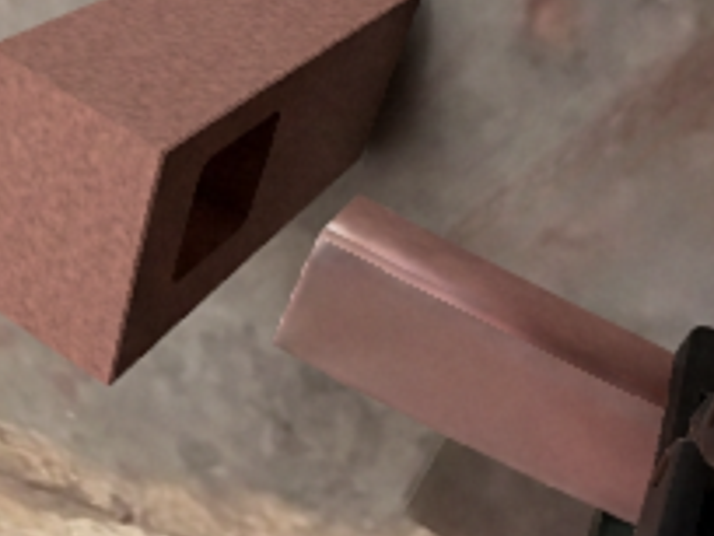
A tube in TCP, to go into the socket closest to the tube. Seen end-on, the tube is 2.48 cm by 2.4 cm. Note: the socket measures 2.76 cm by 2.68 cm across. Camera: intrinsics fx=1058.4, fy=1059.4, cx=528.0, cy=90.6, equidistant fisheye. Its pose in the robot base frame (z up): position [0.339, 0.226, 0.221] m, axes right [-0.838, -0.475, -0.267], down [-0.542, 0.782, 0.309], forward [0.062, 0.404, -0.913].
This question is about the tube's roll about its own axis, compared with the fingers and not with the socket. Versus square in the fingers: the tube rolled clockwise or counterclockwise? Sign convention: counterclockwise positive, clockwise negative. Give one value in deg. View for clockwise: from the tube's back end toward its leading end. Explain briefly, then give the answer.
Across its leading end, its midline runs from (292, 322) to (342, 209)
Square in the fingers, that would run from (296, 316) to (337, 214)
So it's rolled about 11° clockwise
Answer: -11

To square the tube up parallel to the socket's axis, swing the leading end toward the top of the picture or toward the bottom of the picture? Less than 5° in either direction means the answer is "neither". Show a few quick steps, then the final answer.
Leading end at (316, 267)
50 mm back along its center line: (573, 398)
If it were straight, that would be at (573, 404)
The difference has a component of 5.0 px toward the top of the picture
At about 5.79 px/mm, that's 5.0 / 5.79 = 0.9 mm
Its back end leans asin(0.9 / 50) = 1° that way, so its leading end points toward the bottom of the picture
Answer: neither

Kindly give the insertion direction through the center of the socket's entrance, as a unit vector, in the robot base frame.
[0.99, 0.11, 0.00]

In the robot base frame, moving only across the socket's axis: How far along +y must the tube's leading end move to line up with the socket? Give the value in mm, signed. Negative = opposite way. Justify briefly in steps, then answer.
Move toward the bottom of the picture ≈ -3.2 mm, along [-0.09, 0.80, 0.60]
Move to the far side ≈ -4.3 mm, along [-0.07, 0.60, -0.80]
y: -3.2 × 0.8 + -4.3 × 0.6 = -5.1 mm
Answer: -5.1

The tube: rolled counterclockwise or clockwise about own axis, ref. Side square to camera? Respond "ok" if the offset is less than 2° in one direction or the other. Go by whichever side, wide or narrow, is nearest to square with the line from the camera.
Counterclockwise

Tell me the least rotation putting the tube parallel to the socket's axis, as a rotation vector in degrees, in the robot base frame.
[0, 4, 2]

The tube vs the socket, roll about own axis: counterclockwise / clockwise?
Clockwise

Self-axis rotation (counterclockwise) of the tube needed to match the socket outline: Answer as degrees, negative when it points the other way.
+10

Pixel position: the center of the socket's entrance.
(226, 195)

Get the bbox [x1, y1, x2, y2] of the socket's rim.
[169, 105, 284, 289]

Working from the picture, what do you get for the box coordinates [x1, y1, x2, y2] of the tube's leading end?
[268, 189, 362, 350]

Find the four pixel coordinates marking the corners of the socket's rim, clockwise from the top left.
(202, 162), (284, 105), (246, 222), (169, 289)

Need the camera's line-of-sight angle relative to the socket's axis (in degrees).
72

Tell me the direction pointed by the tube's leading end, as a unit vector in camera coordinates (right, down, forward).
[-0.89, -0.45, 0.03]

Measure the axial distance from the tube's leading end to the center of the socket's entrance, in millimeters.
19.2

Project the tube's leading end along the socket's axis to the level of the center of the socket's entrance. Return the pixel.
(224, 215)

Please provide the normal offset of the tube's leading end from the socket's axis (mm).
5.4
